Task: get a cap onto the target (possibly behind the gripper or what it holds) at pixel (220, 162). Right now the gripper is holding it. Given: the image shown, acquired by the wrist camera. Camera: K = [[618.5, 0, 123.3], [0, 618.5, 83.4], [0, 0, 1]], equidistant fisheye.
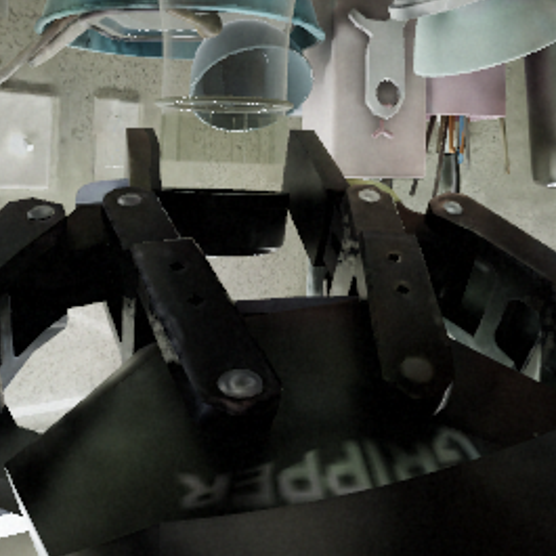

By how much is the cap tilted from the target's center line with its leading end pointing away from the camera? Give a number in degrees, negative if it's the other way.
2
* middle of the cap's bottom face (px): (218, 190)
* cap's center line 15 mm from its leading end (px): (216, 244)
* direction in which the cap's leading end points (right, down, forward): [0.05, -0.99, 0.13]
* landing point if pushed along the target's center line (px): (219, 162)
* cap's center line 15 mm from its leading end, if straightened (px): (215, 244)
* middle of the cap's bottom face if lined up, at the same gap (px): (219, 191)
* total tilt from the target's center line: 2 deg
